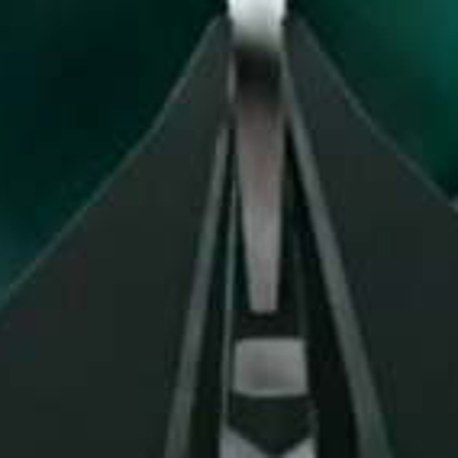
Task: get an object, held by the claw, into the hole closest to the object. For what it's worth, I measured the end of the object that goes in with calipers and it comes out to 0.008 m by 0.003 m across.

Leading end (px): [263, 307]
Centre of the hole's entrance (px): [274, 365]
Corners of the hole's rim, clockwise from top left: [240, 342], [308, 340], [311, 390], [238, 391]
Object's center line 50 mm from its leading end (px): [258, 109]
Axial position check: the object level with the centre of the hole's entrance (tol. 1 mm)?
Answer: No
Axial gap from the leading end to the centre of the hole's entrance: 0.33 cm
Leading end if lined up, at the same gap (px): [273, 353]
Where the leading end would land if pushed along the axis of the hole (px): [264, 319]
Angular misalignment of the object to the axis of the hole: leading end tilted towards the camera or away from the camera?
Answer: Away
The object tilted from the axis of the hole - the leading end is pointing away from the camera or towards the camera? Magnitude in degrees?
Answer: Away, 3°
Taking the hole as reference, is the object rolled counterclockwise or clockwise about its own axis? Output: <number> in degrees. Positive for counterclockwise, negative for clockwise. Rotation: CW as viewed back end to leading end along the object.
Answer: 1
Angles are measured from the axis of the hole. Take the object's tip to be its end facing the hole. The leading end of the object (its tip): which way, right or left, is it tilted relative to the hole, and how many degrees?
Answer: Left, 3°
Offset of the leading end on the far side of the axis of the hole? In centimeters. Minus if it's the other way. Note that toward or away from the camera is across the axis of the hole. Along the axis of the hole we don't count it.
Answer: 0.87
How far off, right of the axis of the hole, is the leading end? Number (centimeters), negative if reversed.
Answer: -0.10
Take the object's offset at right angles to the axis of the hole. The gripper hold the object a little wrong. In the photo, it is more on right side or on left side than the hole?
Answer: Left side
